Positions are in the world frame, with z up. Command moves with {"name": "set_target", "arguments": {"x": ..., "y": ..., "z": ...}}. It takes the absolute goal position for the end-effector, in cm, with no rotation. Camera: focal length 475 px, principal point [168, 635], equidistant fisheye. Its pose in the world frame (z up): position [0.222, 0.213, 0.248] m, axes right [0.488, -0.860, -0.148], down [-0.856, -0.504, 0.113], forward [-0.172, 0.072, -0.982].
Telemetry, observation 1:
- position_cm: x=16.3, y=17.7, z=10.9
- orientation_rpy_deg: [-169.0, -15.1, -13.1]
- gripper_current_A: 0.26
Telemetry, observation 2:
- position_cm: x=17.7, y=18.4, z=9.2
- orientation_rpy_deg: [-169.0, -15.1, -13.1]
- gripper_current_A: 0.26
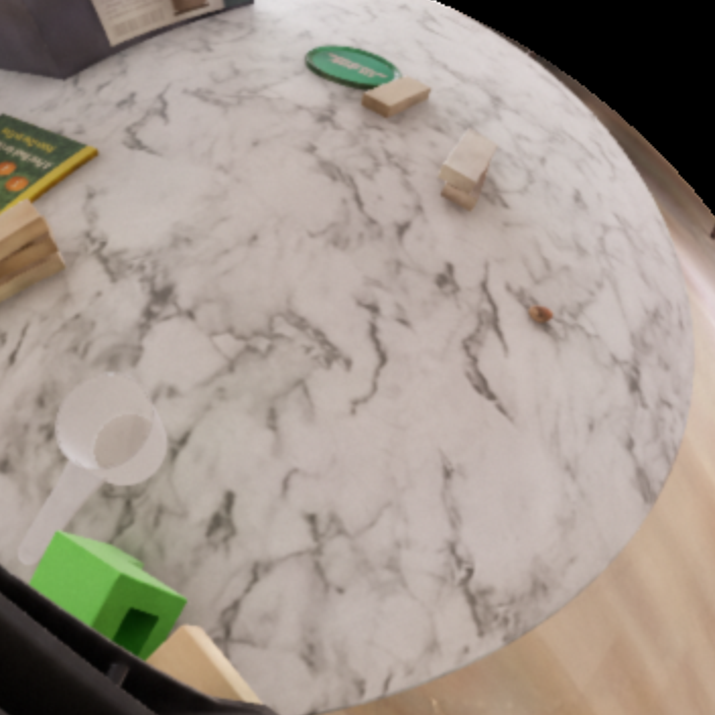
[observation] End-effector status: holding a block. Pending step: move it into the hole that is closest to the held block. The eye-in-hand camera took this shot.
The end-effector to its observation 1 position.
{"name": "set_target", "arguments": {"x": 16.3, "y": 17.7, "z": 10.9}}
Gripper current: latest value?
0.26 A
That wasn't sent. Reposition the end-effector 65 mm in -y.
{"name": "set_target", "arguments": {"x": 17.7, "y": 11.9, "z": 9.2}}
